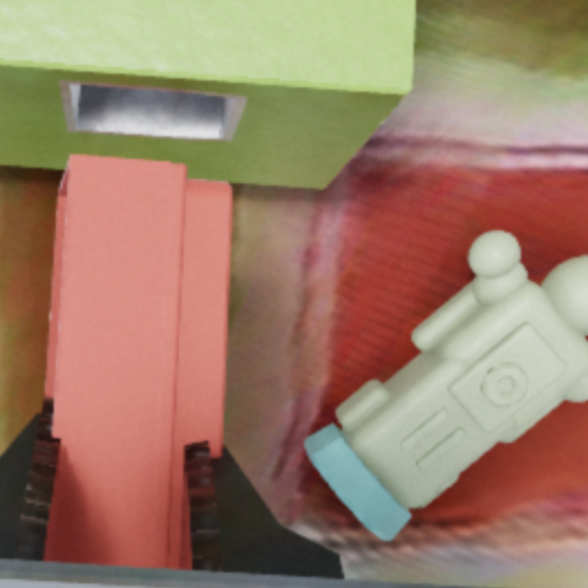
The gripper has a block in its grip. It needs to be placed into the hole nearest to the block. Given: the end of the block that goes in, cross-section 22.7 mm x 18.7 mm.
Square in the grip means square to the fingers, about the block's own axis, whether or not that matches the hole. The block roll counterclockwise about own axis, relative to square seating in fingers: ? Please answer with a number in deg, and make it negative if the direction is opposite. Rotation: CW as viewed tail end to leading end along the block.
-5.9
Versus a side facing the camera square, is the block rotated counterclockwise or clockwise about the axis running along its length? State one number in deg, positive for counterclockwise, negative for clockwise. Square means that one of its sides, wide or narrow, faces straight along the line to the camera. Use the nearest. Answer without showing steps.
-6.5
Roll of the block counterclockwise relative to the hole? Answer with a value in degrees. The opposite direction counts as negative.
-6.1
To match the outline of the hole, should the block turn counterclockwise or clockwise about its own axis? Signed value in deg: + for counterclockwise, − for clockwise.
6.1
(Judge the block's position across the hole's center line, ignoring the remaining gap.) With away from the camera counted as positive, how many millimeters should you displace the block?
10.0 mm
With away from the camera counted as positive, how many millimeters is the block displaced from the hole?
-10.0 mm
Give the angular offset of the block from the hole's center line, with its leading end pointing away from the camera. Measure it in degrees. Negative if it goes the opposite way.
0.5
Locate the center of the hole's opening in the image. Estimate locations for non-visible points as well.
[151, 114]
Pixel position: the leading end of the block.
[141, 179]
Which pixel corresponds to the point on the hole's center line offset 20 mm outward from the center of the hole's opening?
[139, 267]
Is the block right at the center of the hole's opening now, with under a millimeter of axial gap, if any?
no
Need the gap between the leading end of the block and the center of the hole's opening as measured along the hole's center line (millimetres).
10.6 mm
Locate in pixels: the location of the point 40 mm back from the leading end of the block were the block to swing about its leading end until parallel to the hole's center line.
[115, 520]
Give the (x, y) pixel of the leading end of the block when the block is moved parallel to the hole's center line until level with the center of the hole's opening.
[147, 94]
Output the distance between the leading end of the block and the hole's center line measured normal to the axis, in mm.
10.0 mm
